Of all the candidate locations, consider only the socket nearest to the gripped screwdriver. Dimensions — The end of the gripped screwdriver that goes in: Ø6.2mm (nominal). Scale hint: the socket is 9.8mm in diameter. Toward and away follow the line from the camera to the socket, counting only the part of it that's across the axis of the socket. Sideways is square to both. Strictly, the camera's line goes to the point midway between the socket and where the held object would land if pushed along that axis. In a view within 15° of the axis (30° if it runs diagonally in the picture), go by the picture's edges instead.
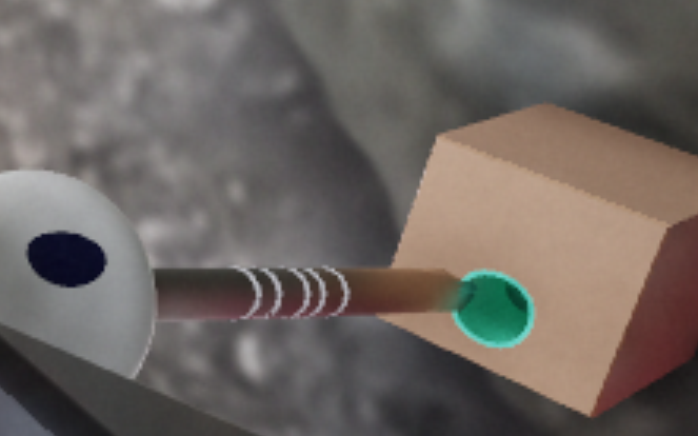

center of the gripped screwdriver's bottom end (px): (473, 289)
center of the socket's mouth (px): (492, 309)
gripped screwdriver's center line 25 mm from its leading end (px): (393, 291)
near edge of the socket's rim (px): (523, 294)
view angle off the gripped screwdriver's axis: 22.4°
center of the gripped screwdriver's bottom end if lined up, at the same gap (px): (490, 309)
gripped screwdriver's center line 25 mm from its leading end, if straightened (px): (395, 324)
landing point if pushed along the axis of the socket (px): (474, 289)
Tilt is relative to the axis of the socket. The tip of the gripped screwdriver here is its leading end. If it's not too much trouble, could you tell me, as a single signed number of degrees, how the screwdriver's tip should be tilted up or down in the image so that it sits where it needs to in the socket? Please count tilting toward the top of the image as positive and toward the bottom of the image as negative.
+9.1°
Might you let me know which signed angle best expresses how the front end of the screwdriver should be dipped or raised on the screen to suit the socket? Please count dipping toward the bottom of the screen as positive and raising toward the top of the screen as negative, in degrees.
-9.1°
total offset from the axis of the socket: 3 mm
